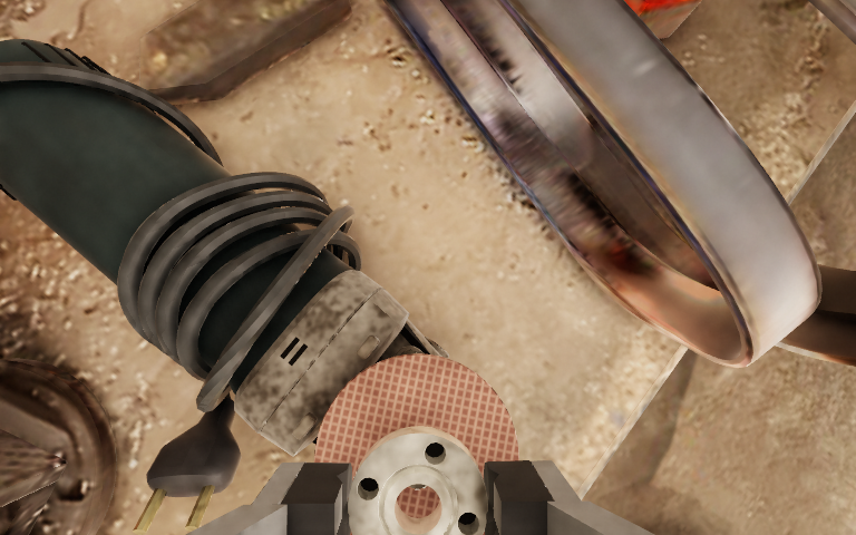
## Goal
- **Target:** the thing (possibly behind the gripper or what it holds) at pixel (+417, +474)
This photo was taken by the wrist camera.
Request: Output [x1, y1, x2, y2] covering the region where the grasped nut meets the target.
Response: [320, 345, 510, 535]
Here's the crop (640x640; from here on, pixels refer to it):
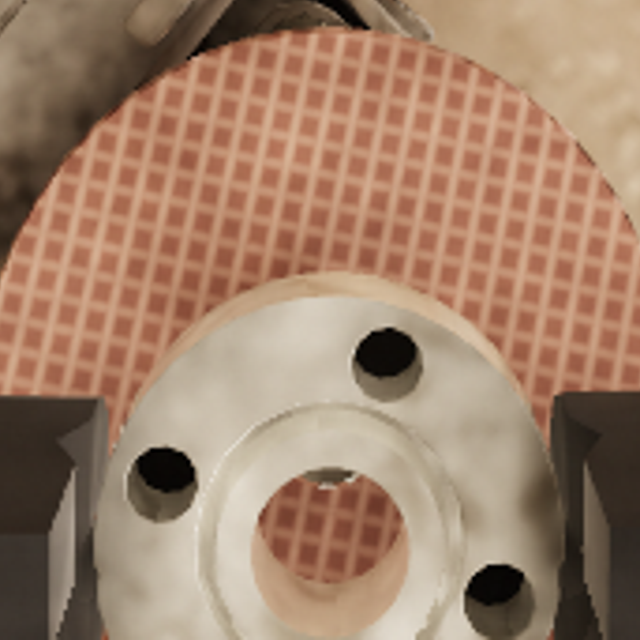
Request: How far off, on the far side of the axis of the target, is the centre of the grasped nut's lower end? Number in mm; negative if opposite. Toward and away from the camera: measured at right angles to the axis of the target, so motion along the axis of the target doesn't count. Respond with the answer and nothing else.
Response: -4.0
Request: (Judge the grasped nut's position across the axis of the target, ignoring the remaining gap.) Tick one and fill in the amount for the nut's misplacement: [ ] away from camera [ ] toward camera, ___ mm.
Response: Toward camera, 4.0 mm
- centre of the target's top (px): x=327, y=435
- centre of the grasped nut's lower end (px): x=330, y=503
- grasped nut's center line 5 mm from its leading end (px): x=330, y=543
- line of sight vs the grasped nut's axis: 25°
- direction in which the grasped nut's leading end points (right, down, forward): [-0.02, 0.10, 0.99]
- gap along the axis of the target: 20.6 mm
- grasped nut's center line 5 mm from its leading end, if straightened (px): x=330, y=541
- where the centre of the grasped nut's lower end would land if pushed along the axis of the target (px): x=330, y=385
